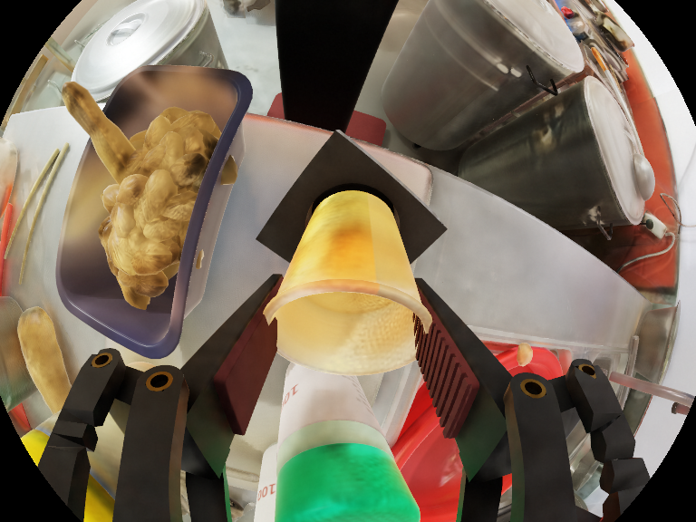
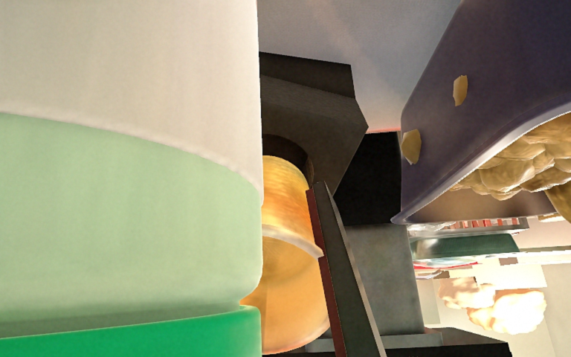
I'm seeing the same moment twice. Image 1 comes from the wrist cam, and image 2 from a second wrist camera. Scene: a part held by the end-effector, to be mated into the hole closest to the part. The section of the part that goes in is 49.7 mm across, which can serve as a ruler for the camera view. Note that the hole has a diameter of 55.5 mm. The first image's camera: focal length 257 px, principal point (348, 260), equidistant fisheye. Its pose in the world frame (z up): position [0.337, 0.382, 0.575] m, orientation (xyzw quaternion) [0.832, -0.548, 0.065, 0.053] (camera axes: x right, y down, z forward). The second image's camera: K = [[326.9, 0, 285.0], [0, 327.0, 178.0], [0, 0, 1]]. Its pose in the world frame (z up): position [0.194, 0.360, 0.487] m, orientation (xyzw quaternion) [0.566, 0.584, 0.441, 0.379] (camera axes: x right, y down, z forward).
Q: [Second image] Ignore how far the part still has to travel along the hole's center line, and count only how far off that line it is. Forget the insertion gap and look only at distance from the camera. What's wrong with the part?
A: Too far from the camera.
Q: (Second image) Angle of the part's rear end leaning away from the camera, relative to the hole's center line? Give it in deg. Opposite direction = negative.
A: -12
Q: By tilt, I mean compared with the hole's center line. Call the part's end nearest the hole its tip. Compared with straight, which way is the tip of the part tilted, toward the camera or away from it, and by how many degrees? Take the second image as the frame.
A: Away from the camera, 12°
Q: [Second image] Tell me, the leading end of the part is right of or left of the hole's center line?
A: right
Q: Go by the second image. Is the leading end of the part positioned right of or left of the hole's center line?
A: right
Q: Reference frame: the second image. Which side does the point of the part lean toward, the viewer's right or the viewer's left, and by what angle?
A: The viewer's right, 4°
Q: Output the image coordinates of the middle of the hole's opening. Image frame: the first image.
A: (352, 229)
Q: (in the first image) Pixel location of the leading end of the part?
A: (353, 226)
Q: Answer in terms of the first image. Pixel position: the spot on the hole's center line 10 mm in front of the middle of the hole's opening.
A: (352, 237)
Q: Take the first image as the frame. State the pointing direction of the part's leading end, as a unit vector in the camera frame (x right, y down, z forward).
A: [0.05, -0.67, 0.74]
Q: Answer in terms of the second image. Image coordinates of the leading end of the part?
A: (266, 193)
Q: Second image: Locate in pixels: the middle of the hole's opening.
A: (262, 177)
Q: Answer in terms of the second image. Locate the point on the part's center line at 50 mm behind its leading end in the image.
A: (257, 257)
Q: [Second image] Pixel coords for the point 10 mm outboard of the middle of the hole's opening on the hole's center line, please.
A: (262, 189)
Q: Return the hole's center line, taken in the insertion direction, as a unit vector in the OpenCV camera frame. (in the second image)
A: [-0.05, -0.64, 0.77]
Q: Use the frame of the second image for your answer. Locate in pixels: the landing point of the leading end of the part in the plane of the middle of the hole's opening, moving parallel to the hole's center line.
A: (266, 184)
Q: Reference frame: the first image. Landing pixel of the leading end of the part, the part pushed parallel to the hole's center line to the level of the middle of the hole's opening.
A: (353, 221)
